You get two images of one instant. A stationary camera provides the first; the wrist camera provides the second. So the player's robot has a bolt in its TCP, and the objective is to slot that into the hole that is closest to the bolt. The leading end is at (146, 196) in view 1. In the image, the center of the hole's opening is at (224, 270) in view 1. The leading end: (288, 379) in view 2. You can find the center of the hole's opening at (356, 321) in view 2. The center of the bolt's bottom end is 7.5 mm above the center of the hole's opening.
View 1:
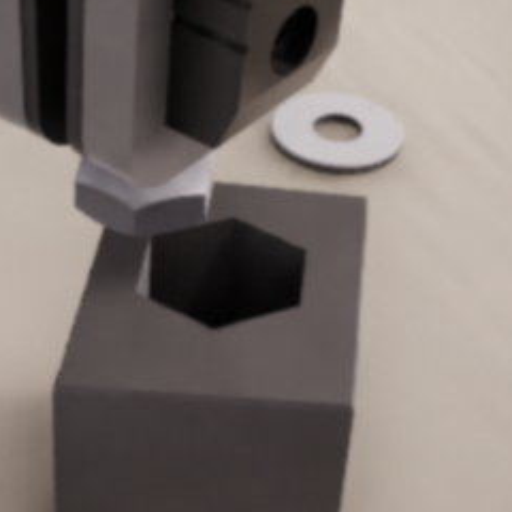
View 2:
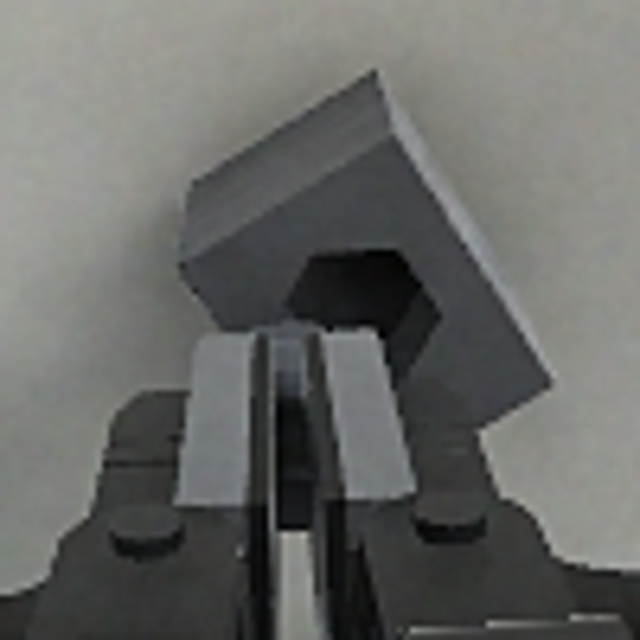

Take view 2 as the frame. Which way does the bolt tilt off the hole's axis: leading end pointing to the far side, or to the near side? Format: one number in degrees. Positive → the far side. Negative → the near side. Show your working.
If it were straight, the bolt would be seen about 22° from end-on
It's seen about 23° from end-on
Its rear end leans 23 - 22 = 1° to the far side, so its leading end points to the near side
So: -1
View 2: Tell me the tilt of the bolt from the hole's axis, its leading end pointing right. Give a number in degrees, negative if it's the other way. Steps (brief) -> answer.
Leading end at (288, 379)
20 mm back along its center line: (292, 469)
If it were straight, that would be at (290, 465)
The difference has a component of 2.0 px right
At about 11.49 px/mm, that's 2.0 / 11.49 = 0.2 mm
Its rear end leans asin(0.2 / 20) = 1° that way, so its leading end points left
So: -1
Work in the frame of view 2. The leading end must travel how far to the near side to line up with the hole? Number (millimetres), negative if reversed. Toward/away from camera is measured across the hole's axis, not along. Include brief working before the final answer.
View 2: leading end at (288, 379), hole at (356, 321)
View 1: leading end at (146, 196), hole at (224, 270)
Let g be the gap along the axis, d the offset away from view 2's camera, and s the offset to the right in view 2
s ≈ -7.3 mm
In view 2 it looks 4.7 mm out along the axis: 0.35 g + 0.94 d + 0.06 s = 4.7
In view 1 it looks 6.8 mm out along the axis: 0.76 g - 0.55 d - 0.35 s = 6.8
Solving: g = 7.5 mm, d = 2.7 mm
So: 2.7
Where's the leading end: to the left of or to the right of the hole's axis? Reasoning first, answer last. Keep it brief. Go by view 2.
Leading end at (288, 379), hole at (356, 321)
Gap along the axis ≈ 7.5 mm
Pushed straight in, it lands at (287, 351)
Its miss has a component of 71.8 px left
Scale that way ≈ 9.79 px/mm
Offset = 71.8 / 9.79 = 7.3 mm
So: Left
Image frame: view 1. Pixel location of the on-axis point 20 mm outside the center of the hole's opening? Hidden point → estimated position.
(235, 103)
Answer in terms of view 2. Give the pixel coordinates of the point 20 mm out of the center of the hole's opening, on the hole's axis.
(367, 396)
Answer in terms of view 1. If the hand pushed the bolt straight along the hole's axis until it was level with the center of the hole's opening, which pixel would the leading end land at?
(144, 256)
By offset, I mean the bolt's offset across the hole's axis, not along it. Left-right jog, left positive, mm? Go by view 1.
-7.5 mm
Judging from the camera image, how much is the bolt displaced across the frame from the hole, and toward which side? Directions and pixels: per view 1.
7.5 mm toward the left
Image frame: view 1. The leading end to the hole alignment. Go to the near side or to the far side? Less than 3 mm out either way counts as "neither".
neither
